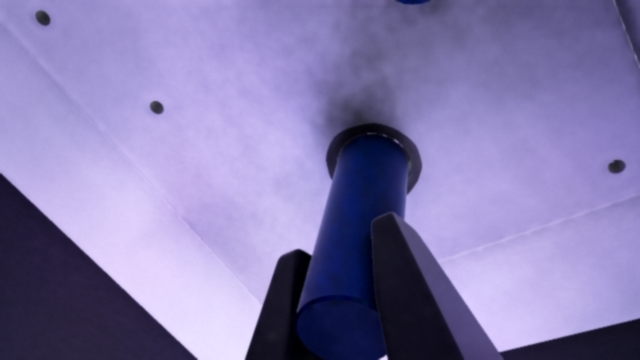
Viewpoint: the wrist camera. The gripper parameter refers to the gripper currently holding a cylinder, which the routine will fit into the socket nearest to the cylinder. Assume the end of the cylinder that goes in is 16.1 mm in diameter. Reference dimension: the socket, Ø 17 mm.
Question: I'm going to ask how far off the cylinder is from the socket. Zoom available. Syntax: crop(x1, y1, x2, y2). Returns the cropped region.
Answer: crop(240, 20, 580, 360)
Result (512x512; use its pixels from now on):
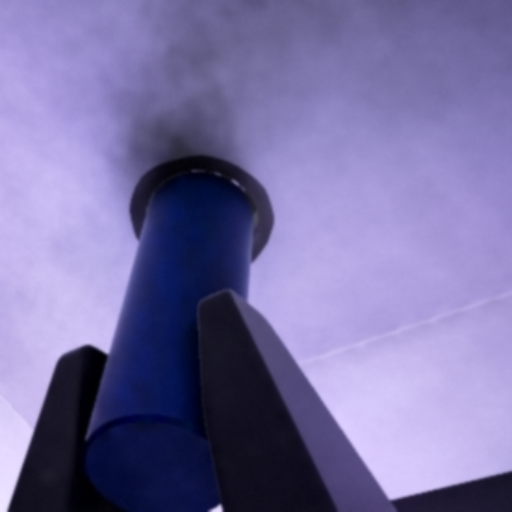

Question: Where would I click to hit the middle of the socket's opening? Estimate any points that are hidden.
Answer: (201, 219)

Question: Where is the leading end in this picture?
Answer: (200, 215)

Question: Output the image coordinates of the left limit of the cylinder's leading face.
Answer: (148, 206)

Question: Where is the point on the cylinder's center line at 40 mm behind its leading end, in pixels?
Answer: (169, 405)

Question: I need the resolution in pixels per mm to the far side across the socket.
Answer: 5.4

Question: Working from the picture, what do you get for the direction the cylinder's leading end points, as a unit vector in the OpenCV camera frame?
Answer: [0.17, -0.56, 0.81]

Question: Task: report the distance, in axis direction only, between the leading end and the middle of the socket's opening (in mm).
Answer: 0 mm

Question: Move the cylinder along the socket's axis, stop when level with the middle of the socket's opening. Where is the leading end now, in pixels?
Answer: (200, 215)

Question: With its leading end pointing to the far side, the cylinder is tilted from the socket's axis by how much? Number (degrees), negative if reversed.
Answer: 0
